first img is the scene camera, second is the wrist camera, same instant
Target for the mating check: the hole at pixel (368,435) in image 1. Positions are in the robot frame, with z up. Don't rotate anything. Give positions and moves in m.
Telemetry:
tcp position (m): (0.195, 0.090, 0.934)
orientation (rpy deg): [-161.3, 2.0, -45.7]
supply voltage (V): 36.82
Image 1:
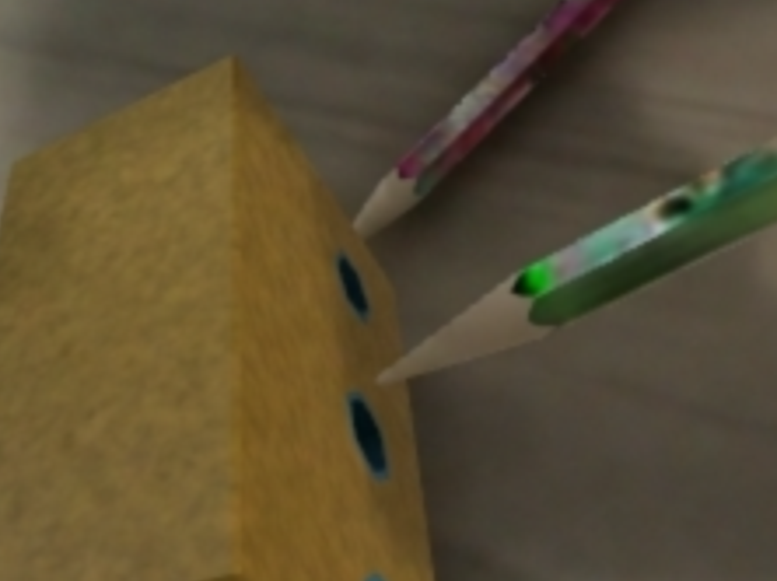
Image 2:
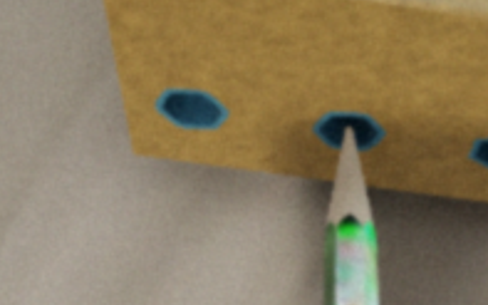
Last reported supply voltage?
36.82 V
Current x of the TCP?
0.195
